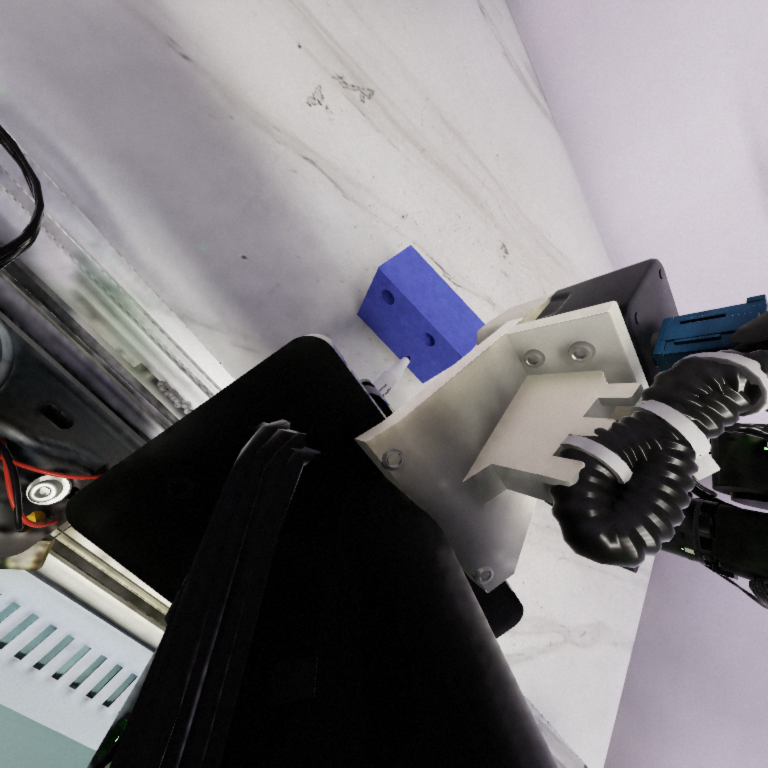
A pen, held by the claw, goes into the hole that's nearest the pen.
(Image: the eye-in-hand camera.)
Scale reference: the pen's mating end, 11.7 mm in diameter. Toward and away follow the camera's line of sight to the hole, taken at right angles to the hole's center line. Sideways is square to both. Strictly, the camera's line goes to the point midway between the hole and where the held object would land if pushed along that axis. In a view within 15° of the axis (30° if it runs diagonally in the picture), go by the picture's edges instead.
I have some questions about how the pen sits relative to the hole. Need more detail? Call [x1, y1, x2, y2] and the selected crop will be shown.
[350, 310, 450, 410]
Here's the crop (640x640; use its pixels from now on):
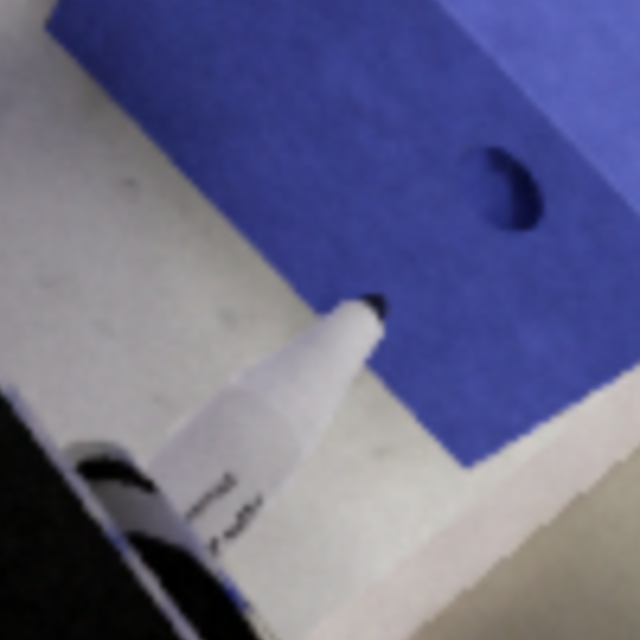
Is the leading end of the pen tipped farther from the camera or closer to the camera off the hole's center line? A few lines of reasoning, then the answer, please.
If it were straight, the pen would be seen about 57° from end-on
It's seen about 49° from end-on
Its rear end leans 57 - 49 = 8° closer to the camera, so its leading end points farther from the camera
Final answer: farther
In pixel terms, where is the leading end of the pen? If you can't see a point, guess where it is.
(384, 297)
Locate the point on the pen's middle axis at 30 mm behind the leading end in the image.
(237, 450)
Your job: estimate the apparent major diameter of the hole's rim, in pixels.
105 px
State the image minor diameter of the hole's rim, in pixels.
67 px
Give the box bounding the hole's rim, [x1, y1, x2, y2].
[455, 144, 542, 232]
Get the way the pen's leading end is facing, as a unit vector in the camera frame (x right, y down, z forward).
[0.58, -0.61, 0.54]
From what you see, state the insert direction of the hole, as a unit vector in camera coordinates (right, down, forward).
[0.65, -0.63, 0.43]
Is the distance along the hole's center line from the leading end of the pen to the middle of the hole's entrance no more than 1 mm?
no
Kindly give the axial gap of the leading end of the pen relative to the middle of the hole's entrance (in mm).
21.4 mm
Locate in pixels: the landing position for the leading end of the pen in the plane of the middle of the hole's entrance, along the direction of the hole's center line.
(489, 195)
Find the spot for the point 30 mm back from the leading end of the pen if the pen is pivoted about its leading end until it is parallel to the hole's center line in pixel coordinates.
(220, 457)
